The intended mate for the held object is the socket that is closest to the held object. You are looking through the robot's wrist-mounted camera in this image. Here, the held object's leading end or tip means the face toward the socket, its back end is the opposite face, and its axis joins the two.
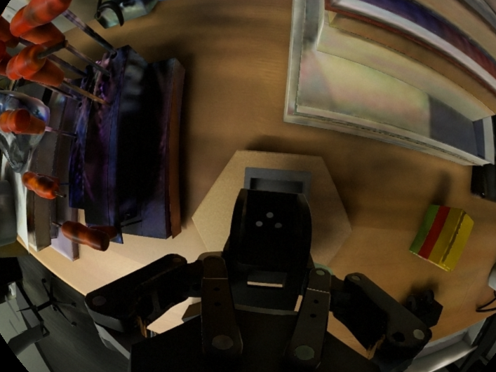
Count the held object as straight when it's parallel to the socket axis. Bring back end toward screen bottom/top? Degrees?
Toward screen top, 13°
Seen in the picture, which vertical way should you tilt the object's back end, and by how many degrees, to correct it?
Up, 13°
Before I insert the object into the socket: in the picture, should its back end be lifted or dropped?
Lifted
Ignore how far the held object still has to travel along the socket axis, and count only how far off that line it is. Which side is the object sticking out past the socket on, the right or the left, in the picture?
left
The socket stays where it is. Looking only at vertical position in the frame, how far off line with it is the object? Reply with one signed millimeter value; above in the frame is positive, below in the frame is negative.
-4.9 mm
